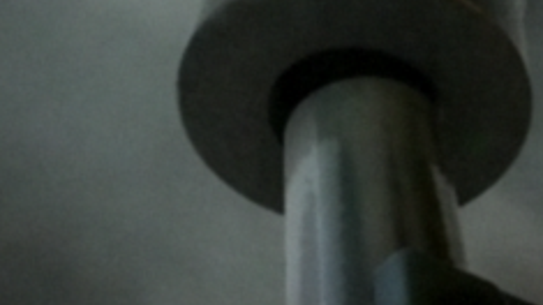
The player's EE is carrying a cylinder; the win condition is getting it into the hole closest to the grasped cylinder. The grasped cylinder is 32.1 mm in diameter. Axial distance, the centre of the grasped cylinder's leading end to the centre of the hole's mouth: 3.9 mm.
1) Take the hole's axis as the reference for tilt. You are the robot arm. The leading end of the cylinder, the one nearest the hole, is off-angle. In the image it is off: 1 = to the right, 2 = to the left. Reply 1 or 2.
2
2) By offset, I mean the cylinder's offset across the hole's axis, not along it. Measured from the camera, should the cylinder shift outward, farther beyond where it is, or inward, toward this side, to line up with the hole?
Inward
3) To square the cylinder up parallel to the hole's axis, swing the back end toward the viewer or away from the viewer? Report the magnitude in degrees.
0°
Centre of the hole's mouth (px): (355, 116)
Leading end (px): (363, 134)
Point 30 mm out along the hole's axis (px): (345, 227)
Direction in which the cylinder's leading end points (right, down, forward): [-0.12, -0.66, 0.74]
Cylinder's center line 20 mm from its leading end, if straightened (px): (358, 207)
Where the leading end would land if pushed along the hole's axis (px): (364, 121)
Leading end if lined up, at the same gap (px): (354, 129)
